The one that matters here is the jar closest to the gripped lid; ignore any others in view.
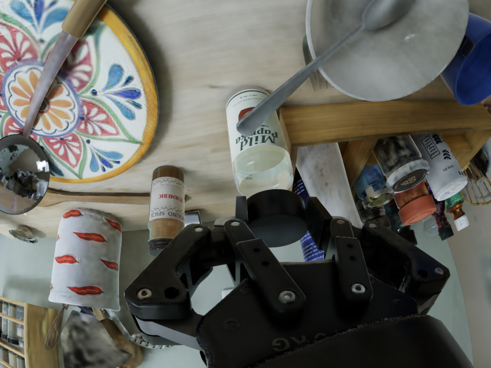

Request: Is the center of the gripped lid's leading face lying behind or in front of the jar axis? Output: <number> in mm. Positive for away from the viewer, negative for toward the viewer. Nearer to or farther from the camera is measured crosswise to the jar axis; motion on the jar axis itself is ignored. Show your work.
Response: Leading end at (272, 209), jar at (265, 185)
Gap along the axis ≈ 15.7 mm
Pushed straight on, it lands at (269, 192)
Its miss has a component of 7.4 px away from the viewer
Scale that way ≈ 0.62 px/mm
Offset = 7.4 / 0.62 = 11.9 mm
Final answer: 11.9

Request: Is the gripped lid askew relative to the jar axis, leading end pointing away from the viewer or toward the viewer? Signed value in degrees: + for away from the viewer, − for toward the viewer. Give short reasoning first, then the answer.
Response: If it were straight, the gripped lid would be seen about 66° from end-on
It's seen about 55° from end-on
Its tail end leans 66 - 55 = 11° toward the viewer, so its leading end points away from the viewer
Final answer: 11

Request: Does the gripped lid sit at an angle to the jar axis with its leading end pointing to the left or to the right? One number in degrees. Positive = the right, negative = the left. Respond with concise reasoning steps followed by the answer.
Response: Leading end at (272, 209)
20 mm back along its center line: (275, 231)
If it were straight, that would be at (277, 233)
The difference has a component of 1.7 px to the left
At about 1.37 px/mm, that's 1.7 / 1.37 = 1.2 mm
Its tail end leans asin(1.2 / 20) = 3° that way, so its leading end points to the right
Final answer: 3
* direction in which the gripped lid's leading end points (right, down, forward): [-0.02, -0.74, 0.67]
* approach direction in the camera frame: [-0.12, -0.85, 0.52]
